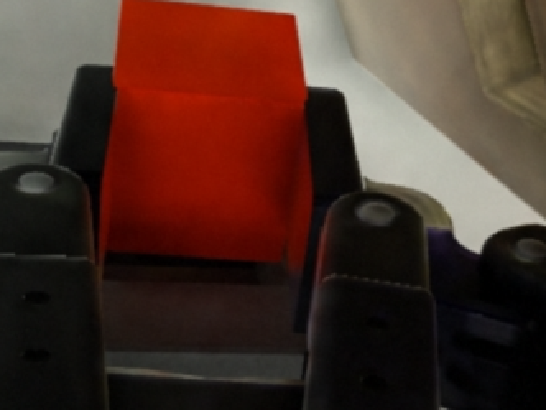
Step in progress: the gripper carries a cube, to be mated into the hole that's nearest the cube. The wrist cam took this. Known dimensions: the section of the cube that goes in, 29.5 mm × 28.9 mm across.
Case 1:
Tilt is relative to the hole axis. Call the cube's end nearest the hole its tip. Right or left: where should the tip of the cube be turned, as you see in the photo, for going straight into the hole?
right
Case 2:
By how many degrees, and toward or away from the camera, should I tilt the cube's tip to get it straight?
16.8 degrees, toward the camera.
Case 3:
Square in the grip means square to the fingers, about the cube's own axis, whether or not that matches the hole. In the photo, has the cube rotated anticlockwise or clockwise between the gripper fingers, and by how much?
It has rotated 1.8° anticlockwise between the fingers.
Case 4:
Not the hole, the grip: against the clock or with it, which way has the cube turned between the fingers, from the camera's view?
against
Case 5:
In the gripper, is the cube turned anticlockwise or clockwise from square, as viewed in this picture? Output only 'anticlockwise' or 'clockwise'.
anticlockwise
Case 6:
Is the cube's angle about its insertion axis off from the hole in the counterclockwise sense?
No.
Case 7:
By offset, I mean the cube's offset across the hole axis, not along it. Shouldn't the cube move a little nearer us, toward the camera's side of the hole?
No
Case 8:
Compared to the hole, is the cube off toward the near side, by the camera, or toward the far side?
Toward the near side, 2.7 mm.
